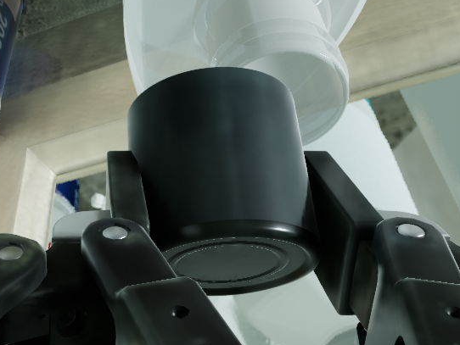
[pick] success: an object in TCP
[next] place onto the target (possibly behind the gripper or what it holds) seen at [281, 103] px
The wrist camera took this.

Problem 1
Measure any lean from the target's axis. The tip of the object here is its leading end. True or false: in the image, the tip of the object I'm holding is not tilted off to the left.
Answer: True
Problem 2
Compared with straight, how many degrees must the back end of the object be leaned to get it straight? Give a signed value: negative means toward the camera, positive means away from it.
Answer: -19°
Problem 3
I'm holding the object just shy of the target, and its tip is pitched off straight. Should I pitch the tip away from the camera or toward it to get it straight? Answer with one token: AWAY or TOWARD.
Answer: AWAY
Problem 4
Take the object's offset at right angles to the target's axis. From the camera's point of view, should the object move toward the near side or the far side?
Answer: Toward the far side.
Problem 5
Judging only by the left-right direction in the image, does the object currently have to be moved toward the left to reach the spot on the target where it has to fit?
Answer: No
